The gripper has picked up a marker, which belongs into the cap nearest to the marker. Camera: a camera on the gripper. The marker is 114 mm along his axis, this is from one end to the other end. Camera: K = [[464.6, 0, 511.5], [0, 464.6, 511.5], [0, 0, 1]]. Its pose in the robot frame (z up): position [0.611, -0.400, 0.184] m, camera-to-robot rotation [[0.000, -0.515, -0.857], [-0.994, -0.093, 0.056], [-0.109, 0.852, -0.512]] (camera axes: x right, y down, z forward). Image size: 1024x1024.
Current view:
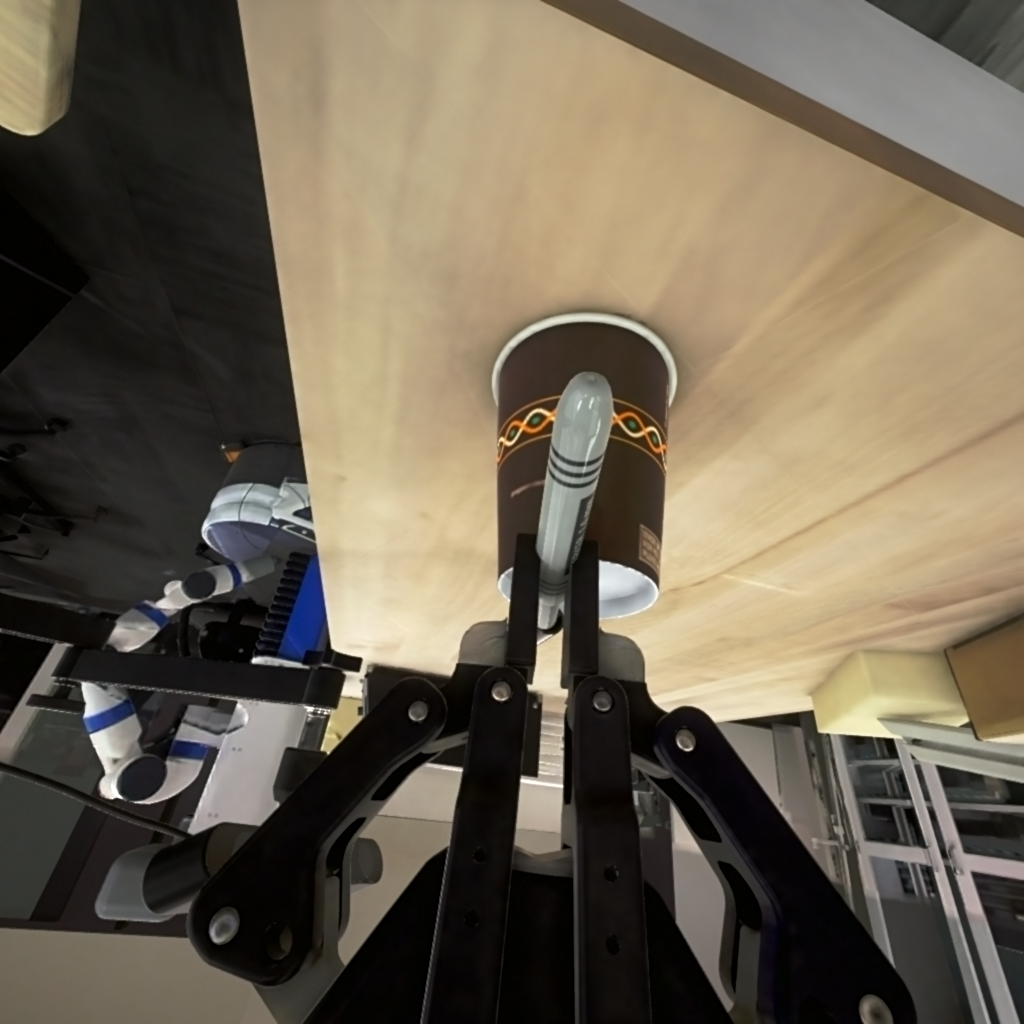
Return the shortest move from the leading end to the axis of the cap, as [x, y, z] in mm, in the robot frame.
[-2.1, -6.0, -3.9]
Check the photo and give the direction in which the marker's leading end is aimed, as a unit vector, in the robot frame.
[-1.00, 0.01, 0.04]
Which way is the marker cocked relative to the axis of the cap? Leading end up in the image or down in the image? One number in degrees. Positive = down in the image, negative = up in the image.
4
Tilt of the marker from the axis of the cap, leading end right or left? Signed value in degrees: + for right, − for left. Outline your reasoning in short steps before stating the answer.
Leading end at (544,617)
50 mm back along its center line: (556,554)
If it were straight, that would be at (609,568)
The difference has a component of 48.7 px left
At about 3.17 px/mm, that's 48.7 / 3.17 = 15.4 mm
Its back end leans asin(15.4 / 50) = 18° that way, so its leading end points right
Answer: 18
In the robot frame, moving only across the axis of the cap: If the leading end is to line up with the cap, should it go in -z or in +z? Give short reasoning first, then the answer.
Move right ≈ 6.7 mm, along [-0.32, -0.94, -0.11]
Move down in the image ≈ -3.1 mm, along [-0.02, -0.11, 0.99]
z: 6.7 × -0.11 + -3.1 × 0.99 = -3.8 mm
Answer: -z
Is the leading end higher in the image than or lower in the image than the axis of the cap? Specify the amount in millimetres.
lower, 3.1 mm
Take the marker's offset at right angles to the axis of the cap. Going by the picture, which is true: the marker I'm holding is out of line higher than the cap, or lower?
lower
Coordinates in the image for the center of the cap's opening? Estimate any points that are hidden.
(550,618)
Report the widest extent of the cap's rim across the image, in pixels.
26 px
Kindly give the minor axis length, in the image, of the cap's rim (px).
23 px
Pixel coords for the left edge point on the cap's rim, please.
(538,616)
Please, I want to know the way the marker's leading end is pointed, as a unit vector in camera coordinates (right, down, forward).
[-0.01, 0.55, 0.84]
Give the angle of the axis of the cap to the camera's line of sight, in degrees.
28 degrees
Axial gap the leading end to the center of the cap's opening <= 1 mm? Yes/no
no
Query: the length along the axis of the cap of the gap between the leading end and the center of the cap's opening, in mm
9.7 mm
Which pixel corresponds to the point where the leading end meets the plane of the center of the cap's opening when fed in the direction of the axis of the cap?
(534,624)
